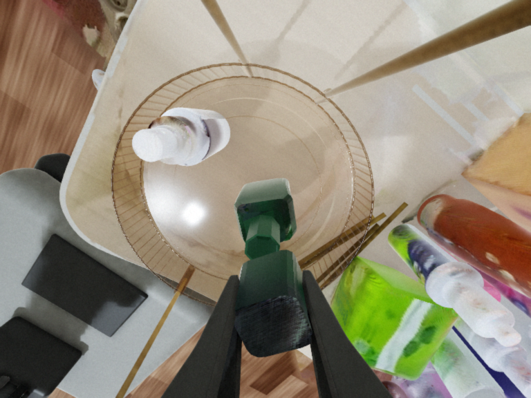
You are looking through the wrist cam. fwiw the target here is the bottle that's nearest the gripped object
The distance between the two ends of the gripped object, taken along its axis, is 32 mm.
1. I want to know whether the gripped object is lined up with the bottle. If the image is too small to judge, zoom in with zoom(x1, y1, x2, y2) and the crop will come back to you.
zoom(190, 190, 370, 370)
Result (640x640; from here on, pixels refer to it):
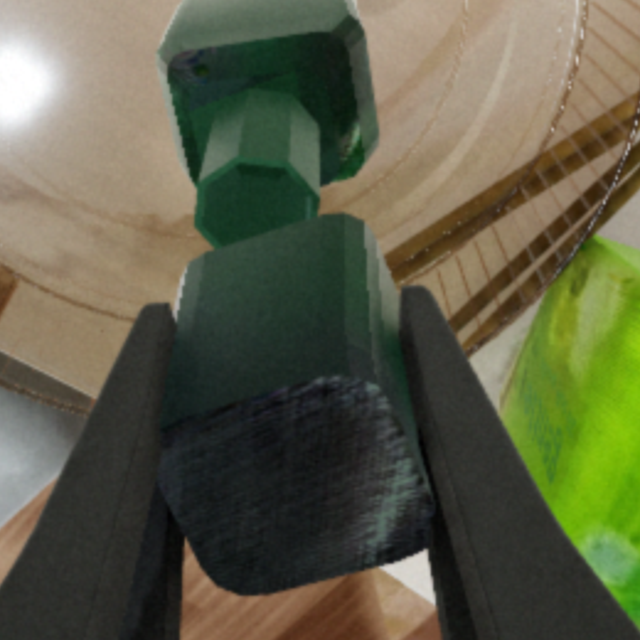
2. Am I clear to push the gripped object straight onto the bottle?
No. Tilt the gripped object's tail end 4.0° away from the camera, pivoting on its leading end. Shift the gripped object 7.9 mm left. Then push it straight on.
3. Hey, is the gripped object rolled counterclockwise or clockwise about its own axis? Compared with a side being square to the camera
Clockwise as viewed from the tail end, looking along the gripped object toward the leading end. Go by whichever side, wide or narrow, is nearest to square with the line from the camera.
Counterclockwise
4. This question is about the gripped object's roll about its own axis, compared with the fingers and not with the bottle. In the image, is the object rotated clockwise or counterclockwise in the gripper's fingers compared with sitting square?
counterclockwise
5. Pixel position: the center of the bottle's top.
[256, 212]
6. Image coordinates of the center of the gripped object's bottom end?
[298, 315]
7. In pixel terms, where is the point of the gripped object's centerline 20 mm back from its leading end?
[295, 412]
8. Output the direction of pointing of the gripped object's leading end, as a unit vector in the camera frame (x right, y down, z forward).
[0.05, -0.27, 0.96]
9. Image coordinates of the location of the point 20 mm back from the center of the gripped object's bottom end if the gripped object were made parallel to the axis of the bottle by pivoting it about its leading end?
[296, 421]
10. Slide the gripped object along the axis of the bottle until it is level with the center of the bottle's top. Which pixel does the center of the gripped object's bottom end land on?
[300, 211]
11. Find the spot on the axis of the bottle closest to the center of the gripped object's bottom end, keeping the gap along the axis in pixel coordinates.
[245, 315]
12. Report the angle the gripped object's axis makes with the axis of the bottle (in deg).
4.0
